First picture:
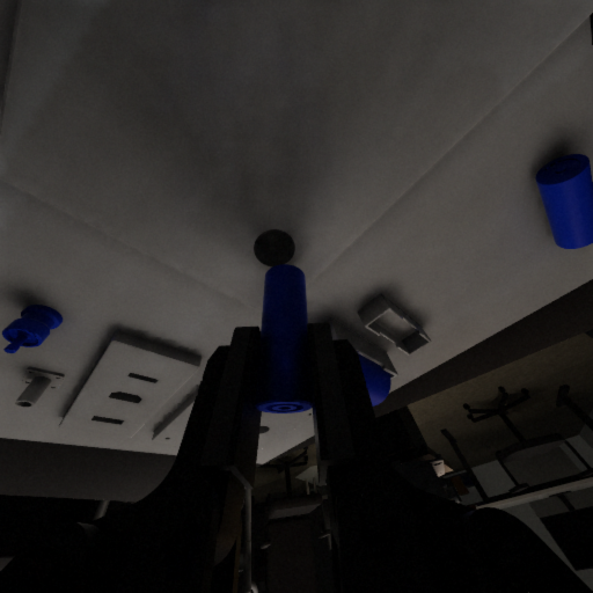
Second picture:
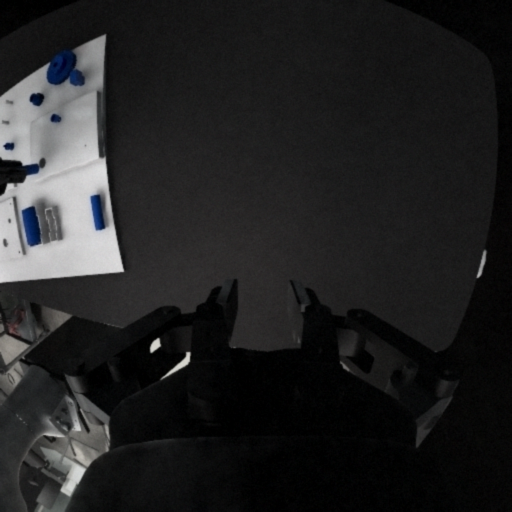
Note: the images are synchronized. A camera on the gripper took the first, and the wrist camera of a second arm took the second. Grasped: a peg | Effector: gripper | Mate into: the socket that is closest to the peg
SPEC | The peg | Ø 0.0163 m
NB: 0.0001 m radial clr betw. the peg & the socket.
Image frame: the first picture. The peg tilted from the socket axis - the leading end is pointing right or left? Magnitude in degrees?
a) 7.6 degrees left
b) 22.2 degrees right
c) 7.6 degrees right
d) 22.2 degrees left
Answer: c
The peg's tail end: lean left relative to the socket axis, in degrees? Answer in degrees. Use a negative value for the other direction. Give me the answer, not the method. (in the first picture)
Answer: +7.6
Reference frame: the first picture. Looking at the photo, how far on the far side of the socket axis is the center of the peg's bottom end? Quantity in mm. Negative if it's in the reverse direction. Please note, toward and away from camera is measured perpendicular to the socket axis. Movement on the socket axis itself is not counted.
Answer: +8.5
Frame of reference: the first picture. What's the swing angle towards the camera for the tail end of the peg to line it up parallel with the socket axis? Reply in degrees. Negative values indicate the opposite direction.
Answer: +13.1
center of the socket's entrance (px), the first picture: [274, 249]
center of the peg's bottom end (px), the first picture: [285, 277]
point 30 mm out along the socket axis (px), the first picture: [281, 294]
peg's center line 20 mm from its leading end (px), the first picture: [284, 320]
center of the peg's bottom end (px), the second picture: [37, 168]
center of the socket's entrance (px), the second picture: [42, 163]
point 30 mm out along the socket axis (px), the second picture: [29, 162]
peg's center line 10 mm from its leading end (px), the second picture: [32, 169]
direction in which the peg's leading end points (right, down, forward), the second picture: [0.25, -0.35, 0.90]
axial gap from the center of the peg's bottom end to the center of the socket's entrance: 9.2 mm
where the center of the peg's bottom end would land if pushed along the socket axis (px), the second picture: [41, 168]
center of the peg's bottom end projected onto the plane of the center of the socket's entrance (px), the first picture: [282, 265]
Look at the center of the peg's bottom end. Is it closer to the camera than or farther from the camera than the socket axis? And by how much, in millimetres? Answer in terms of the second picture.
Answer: 1.7 mm farther
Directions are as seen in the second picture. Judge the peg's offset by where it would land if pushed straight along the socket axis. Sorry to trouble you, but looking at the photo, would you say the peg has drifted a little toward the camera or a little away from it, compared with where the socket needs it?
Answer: away
